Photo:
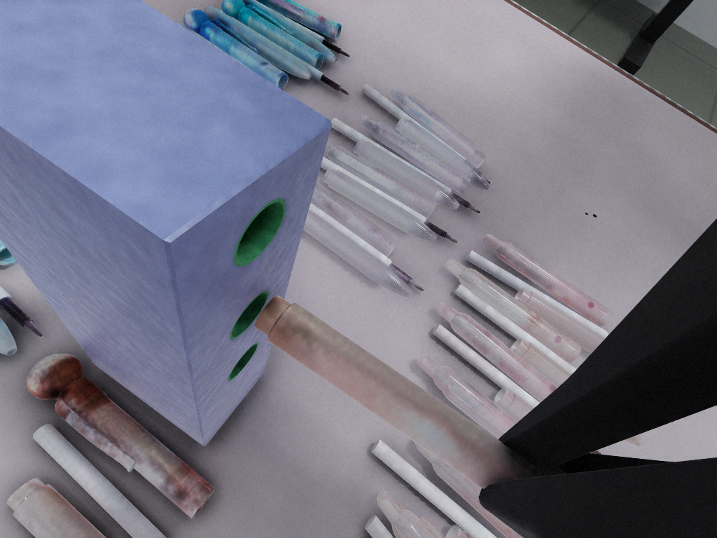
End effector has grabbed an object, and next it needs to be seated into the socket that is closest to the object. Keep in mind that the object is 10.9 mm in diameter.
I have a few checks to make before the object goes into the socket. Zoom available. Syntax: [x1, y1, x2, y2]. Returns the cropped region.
[180, 190, 430, 440]
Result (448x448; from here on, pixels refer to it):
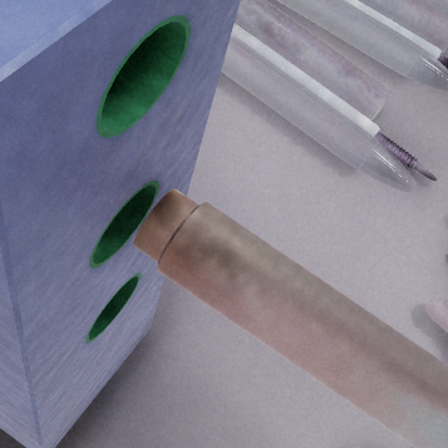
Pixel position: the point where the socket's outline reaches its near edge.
(114, 217)
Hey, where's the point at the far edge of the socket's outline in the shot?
(135, 229)
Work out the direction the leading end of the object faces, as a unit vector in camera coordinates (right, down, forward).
[-0.83, -0.55, 0.06]
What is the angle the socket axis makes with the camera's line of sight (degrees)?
76°
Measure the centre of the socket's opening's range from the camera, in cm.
9.3 cm
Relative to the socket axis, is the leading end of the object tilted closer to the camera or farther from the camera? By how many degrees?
Closer, 1°
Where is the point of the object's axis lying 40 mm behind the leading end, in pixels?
(407, 388)
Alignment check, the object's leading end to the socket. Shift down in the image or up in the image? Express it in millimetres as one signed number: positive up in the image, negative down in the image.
-2.9
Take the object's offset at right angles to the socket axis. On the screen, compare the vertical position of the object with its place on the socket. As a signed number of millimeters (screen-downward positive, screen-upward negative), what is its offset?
-2.9 mm
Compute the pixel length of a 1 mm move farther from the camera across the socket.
1.9
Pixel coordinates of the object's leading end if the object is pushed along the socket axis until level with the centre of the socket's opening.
(138, 206)
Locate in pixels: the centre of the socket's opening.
(125, 224)
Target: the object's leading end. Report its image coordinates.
(155, 217)
